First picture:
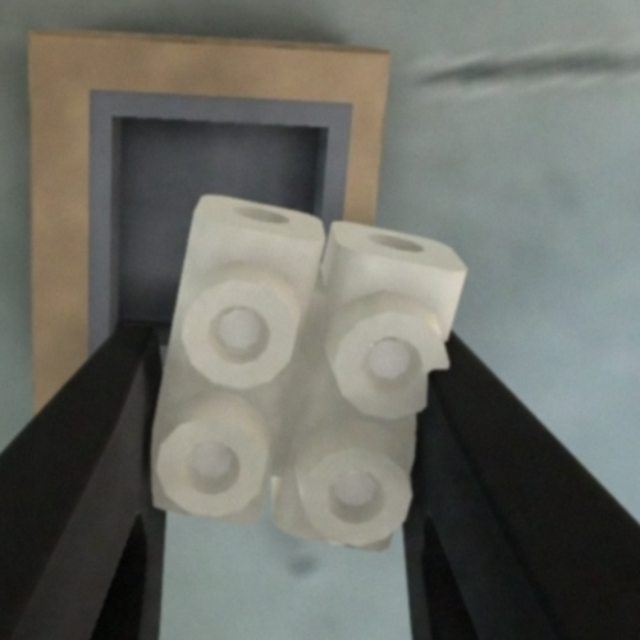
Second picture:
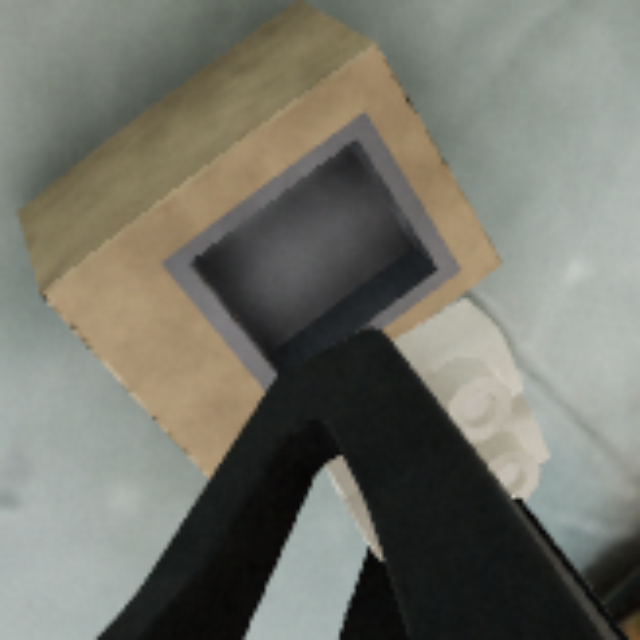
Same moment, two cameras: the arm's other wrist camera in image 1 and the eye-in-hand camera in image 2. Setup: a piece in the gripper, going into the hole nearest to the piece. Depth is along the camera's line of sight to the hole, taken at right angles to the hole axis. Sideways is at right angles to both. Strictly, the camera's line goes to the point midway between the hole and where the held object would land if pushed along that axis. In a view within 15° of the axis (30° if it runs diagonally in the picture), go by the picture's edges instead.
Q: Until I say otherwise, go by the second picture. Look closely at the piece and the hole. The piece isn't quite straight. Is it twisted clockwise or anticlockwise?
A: clockwise

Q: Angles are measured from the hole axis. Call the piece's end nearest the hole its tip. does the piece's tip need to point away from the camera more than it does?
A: no

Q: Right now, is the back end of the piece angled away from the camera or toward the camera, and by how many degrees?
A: Toward the camera, 3 degrees

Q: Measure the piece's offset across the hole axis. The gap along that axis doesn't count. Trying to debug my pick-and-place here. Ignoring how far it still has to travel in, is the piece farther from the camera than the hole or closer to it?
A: Farther

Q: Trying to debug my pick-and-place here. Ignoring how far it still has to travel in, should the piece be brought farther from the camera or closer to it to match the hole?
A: Closer
